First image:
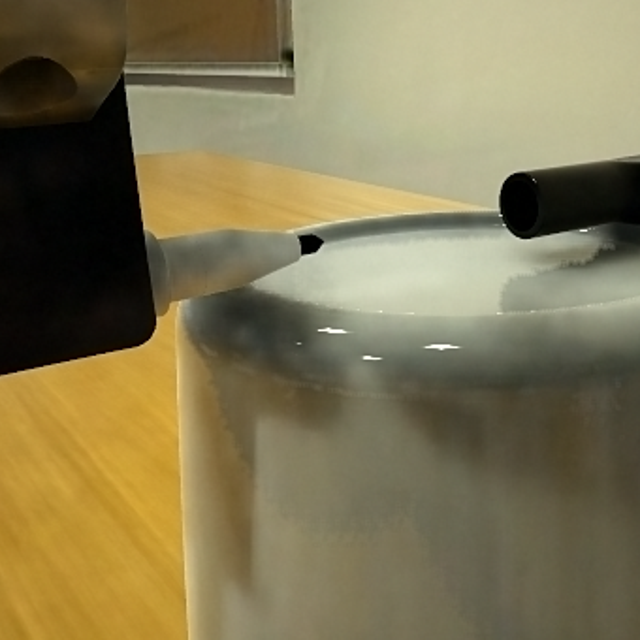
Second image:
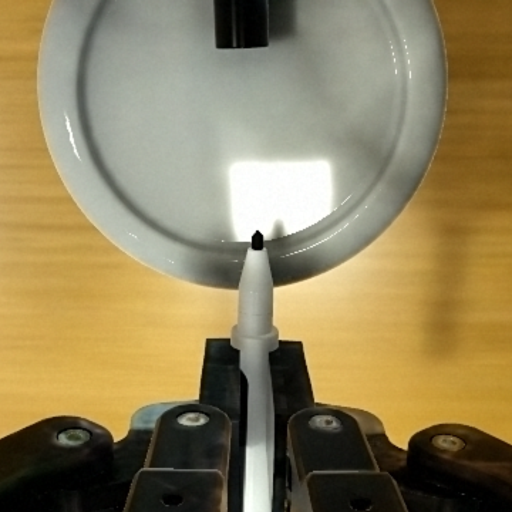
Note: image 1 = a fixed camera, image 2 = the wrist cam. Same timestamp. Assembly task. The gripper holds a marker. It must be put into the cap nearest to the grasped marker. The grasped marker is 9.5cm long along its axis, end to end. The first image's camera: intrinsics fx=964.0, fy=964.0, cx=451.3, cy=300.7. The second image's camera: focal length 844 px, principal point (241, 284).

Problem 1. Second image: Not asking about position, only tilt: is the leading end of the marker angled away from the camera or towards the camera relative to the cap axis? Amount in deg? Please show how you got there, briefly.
Leading end at (257, 228)
50 mm back along its center line: (251, 455)
If it were straight, that would be at (265, 458)
The difference has a component of 3.3 px away from the camera
At about 2.28 px/mm, that's 3.3 / 2.28 = 1.4 mm
Its tail end leans asin(1.4 / 50) = 2° that way, so its leading end points towards the camera
Answer: towards, 2°

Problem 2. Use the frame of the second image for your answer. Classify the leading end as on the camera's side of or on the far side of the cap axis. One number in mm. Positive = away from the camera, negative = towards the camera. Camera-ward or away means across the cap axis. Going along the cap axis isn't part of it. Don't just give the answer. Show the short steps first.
The second image: leading end at (257, 228), cap at (242, 47)
The first image: leading end at (324, 241), cap at (520, 206)
Let g be the gap along the axis, d the offset away from the second image's camera, and s the offset to the right in the second image
s ≈ 1.7 mm
In the second image it looks 34.1 mm out along the axis: 1.0 g - 0.02 d = 34.1
In the first image it looks 0.3 mm across the axis (down is positive): 0.98 d + 0.22 s = 0.3
Solving: g = 34.1 mm, d = -0.1 mm
Answer: -0.1

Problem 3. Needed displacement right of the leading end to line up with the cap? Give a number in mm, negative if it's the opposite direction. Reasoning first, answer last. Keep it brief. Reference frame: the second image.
Leading end at (257, 228), cap at (242, 47)
Gap along the axis ≈ 34.1 mm
Pushed straight in, it lands at (251, 47)
Its miss has a component of 9.3 px right
Scale that way ≈ 5.45 px/mm
Offset = 9.3 / 5.45 = 1.7 mm
Answer: -1.7

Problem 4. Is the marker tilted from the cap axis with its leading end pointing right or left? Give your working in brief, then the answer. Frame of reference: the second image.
Leading end at (257, 228)
50 mm back along its center line: (251, 455)
If it were straight, that would be at (265, 458)
The difference has a component of 14.6 px left
At about 4.69 px/mm, that's 14.6 / 4.69 = 3.1 mm
Its tail end leans asin(3.1 / 50) = 4° that way, so its leading end points right
Answer: right
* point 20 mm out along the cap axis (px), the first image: (409, 224)
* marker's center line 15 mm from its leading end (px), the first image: (207, 262)
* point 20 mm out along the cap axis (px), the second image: (246, 156)
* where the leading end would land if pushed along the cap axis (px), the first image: (528, 207)
